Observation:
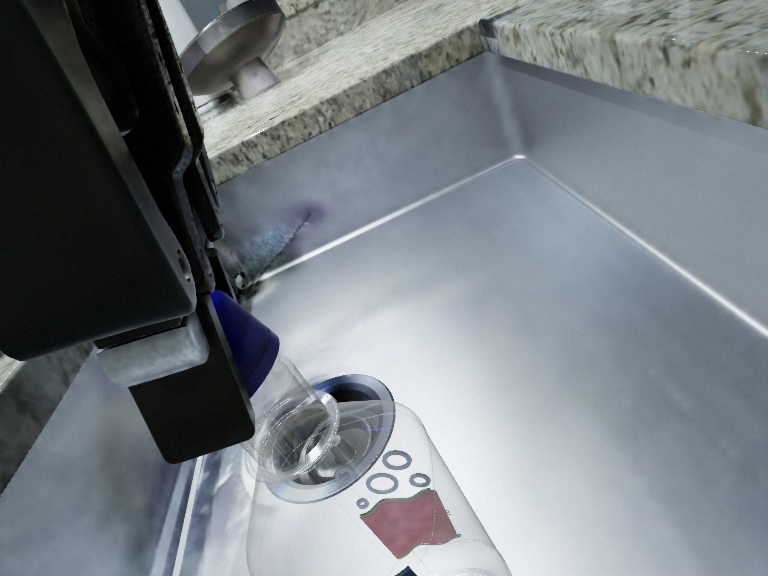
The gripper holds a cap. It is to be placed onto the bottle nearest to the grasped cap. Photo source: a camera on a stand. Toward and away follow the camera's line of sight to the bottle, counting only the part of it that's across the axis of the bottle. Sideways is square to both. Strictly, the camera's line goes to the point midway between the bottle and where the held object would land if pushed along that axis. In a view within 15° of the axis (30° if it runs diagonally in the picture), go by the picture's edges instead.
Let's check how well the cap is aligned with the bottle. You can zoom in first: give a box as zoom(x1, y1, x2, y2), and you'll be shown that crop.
zoom(110, 240, 320, 450)
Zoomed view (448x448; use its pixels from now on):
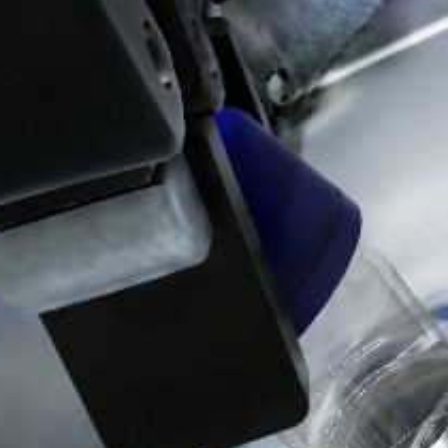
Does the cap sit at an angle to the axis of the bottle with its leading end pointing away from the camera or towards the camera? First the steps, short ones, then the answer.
If it were straight, the cap would be seen about 60° from end-on
It's seen about 70° from end-on
Its upper end leans 70 - 60 = 10° away from the camera, so its leading end points towards the camera
Final answer: towards
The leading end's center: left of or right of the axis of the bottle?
left
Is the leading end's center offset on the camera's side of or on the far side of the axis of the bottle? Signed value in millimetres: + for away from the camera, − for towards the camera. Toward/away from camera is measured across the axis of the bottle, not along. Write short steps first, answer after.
Leading end at (276, 296), bottle at (307, 317)
Gap along the axis ≈ 4.4 mm
Pushed straight on, it lands at (294, 317)
Its miss has a component of 7.9 px away from the camera
Scale that way ≈ 4.03 px/mm
Offset = 7.9 / 4.03 = 2.0 mm
Final answer: 2.0
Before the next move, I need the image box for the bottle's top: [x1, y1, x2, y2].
[222, 245, 392, 398]
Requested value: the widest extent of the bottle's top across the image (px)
203 px
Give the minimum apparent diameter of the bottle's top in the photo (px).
103 px
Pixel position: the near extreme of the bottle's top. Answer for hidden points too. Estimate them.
(344, 359)
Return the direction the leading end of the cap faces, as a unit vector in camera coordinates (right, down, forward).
[0.62, 0.65, 0.43]
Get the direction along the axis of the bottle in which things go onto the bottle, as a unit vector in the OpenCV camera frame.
[0.41, 0.75, 0.52]
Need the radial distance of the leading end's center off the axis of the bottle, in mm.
2.3 mm
